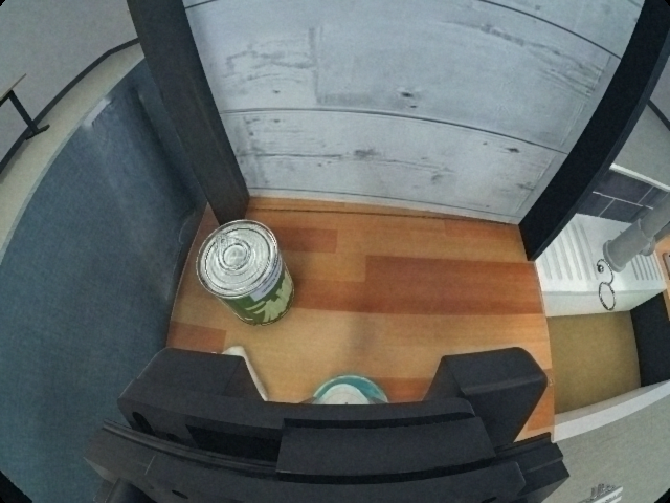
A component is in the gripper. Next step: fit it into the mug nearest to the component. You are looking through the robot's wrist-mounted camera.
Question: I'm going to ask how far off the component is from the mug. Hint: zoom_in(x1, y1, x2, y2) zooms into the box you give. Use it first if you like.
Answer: zoom_in(270, 300, 430, 460)
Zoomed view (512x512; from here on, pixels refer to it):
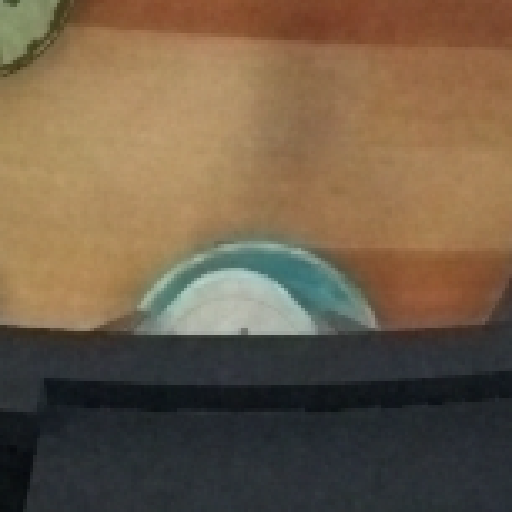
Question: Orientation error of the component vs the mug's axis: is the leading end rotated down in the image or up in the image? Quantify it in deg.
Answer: Can't tell exactly from this view: probably between 62° up and 23° down. I'd look again from closer, or from another side.
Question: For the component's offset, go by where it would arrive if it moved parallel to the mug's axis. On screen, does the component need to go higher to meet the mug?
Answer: No
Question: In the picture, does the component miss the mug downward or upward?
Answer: It misses upward in the picture.
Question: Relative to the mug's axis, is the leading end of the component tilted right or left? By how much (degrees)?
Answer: Unclear from this view: somewhere between 14° left and 66° right. I'd look again from closer, or from another side.
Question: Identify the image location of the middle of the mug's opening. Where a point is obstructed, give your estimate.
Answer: (253, 368)
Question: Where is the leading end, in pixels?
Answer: (234, 333)
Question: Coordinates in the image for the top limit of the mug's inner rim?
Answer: (252, 249)
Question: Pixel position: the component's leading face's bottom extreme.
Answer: (234, 396)
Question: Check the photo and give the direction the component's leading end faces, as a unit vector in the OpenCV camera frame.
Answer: [0.03, 0.41, 0.91]
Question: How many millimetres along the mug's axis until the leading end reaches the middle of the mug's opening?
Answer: Unclear when looking along the axis: probably 0 to 9 mm. A side view would help.
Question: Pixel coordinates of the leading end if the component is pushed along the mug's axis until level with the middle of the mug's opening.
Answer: (234, 332)
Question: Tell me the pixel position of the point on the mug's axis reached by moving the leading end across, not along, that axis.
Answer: (254, 369)
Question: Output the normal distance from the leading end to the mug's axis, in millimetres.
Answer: 9.4 mm
